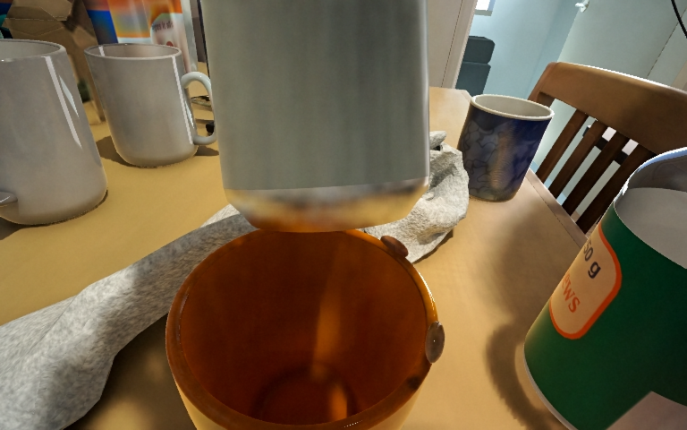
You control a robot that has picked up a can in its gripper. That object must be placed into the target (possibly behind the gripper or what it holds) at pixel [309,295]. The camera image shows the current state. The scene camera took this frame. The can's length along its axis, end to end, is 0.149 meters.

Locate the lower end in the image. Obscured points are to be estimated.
(330, 217)
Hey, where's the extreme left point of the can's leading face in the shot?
(250, 222)
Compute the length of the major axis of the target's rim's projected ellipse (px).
249 px
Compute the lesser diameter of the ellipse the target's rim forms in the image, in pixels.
198 px
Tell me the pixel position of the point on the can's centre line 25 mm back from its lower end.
(324, 130)
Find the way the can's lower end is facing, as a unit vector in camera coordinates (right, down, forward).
[0.06, 0.98, 0.17]
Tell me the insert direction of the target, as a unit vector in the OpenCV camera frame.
[-0.08, 0.82, 0.57]
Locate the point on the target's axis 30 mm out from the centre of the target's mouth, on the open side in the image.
(311, 223)
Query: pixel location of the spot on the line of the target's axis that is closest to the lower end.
(311, 226)
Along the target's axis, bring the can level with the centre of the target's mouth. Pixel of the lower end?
(325, 284)
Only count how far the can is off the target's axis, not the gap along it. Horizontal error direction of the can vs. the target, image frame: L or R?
R
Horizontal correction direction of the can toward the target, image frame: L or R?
L
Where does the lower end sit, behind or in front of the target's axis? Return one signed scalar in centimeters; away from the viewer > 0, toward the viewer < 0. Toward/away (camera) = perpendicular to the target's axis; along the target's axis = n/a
0.5
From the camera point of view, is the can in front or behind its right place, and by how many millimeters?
Behind, 5 mm
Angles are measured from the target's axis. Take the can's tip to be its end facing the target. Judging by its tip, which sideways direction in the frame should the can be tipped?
Left
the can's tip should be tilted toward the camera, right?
no
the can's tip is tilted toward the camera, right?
yes
